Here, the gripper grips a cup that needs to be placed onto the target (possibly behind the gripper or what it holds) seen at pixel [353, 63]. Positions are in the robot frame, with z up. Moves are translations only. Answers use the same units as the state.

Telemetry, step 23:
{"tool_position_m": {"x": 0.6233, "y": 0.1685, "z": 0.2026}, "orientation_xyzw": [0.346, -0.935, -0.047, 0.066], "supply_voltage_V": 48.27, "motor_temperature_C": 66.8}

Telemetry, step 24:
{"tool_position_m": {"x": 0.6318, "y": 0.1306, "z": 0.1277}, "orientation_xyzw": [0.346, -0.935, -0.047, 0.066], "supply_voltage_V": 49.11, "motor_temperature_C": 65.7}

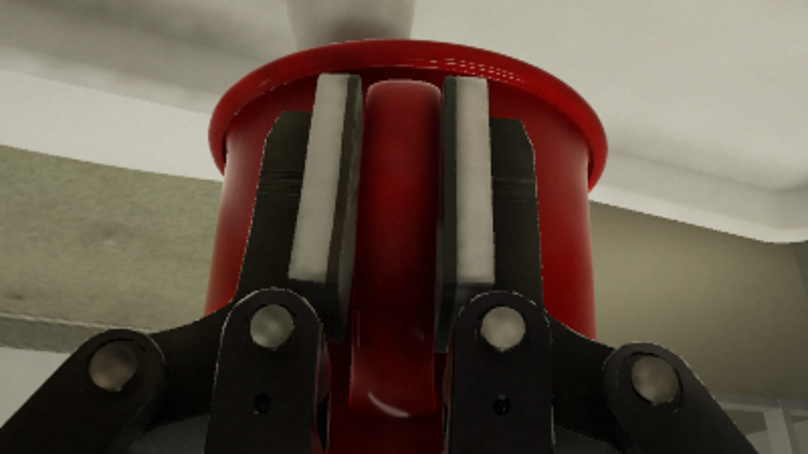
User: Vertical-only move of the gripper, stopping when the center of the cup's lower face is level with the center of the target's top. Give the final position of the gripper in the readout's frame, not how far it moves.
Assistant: {"x": 0.6318, "y": 0.1306, "z": 0.1036}
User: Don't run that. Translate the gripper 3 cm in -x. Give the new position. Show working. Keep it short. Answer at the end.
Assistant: Now at {"x": 0.6318, "y": 0.1306, "z": 0.1277}
Move by {"x": -0.0300, "y": 0.0000, "z": 0.0000}
x: 0.6318 - 0.0300 = 0.6018
y: 0.1306 + 0.0000 = 0.1306
z: 0.1277 + 0.0000 = 0.1277
So: {"x": 0.6018, "y": 0.1306, "z": 0.1277}
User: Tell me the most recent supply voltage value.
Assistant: 49.11 V
